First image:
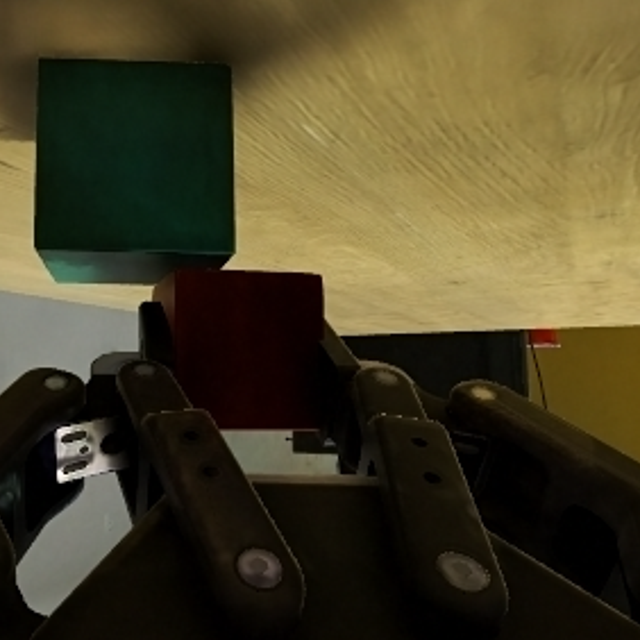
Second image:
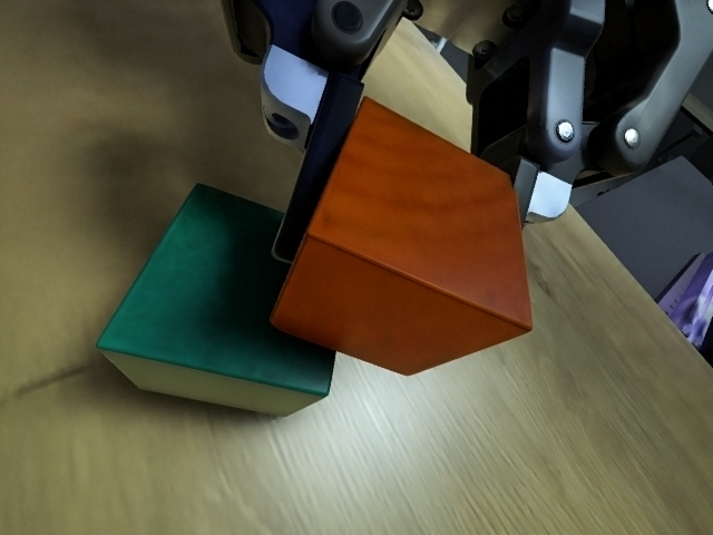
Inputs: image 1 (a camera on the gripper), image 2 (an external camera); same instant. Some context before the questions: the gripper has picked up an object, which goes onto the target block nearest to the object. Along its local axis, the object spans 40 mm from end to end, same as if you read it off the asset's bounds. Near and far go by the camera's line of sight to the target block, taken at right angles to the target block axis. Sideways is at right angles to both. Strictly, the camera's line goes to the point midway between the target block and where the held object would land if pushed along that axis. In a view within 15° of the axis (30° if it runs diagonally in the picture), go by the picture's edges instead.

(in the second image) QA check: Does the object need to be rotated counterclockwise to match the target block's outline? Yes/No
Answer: Yes
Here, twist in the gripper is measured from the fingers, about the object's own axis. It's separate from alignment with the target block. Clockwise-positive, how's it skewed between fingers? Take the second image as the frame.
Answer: +6°
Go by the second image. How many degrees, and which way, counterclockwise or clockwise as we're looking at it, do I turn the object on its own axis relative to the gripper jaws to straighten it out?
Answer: 6 degrees counterclockwise
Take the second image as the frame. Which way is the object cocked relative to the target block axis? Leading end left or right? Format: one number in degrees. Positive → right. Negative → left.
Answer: 0
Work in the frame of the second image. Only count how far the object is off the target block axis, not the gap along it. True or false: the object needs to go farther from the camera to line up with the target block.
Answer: False
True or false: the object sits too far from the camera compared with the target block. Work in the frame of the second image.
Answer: True
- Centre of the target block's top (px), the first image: (133, 271)
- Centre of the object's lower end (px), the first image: (229, 280)
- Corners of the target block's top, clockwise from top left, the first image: (32, 251), (237, 255), (207, 286), (54, 284)
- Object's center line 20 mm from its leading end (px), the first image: (229, 352)
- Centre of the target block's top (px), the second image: (256, 277)
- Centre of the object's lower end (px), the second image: (357, 288)
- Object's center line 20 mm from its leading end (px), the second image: (389, 252)
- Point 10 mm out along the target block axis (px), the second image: (261, 258)
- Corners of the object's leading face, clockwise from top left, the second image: (314, 213), (421, 261), (408, 377), (265, 326)
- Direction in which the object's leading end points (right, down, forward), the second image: [-0.37, 0.47, 0.80]
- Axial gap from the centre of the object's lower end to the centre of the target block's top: 2.9 mm
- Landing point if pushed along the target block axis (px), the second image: (353, 292)
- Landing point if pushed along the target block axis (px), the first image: (229, 270)
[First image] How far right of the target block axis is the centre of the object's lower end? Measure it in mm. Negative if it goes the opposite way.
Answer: +27.2
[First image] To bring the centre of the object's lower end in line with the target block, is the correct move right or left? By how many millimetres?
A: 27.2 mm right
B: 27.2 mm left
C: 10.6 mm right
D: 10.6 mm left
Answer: B
